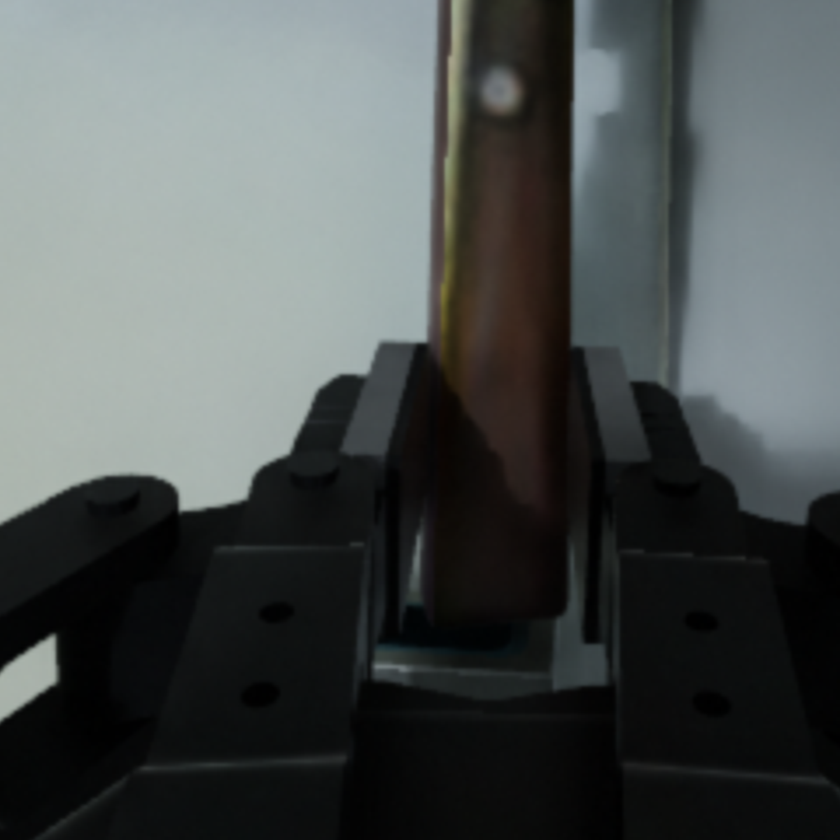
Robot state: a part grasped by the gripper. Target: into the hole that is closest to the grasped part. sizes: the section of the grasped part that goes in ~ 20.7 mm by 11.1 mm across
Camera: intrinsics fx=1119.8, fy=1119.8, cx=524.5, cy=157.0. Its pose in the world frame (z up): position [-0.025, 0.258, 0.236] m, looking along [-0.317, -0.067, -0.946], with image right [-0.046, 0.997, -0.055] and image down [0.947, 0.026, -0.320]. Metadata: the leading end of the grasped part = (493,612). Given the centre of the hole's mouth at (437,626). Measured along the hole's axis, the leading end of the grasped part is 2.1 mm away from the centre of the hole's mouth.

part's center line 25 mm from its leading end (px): (497,442)
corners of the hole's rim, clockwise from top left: (371,603), (515,611), (508,652), (354,643)
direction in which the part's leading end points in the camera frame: [-0.02, 1.00, 0.09]
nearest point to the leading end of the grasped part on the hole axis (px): (437,612)
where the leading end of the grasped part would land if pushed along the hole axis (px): (493,626)
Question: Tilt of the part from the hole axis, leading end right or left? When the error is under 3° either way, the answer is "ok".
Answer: ok
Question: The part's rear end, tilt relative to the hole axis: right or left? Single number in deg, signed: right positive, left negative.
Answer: 0
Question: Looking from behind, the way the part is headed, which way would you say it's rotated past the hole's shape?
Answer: Counterclockwise.
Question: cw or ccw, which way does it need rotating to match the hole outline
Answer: cw
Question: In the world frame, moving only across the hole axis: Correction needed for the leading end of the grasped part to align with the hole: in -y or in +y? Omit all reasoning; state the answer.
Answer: -y
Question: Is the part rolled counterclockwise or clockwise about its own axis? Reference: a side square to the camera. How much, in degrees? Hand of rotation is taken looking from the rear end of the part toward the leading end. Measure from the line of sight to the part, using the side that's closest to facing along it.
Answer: counterclockwise, 13°
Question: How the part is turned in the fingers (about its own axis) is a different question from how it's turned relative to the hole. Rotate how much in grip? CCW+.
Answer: -13°
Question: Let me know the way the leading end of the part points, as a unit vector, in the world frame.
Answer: [0.92, 0.00, -0.40]
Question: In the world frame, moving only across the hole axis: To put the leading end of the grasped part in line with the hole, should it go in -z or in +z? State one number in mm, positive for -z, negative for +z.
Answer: -1
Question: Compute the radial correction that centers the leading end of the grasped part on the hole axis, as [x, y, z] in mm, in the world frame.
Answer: [0.4, -8.0, 0.9]
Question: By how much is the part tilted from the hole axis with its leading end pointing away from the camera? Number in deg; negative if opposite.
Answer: +1
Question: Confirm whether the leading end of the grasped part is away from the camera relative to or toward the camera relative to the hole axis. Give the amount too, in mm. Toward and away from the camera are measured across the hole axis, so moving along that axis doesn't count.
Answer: 0 mm
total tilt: 1°
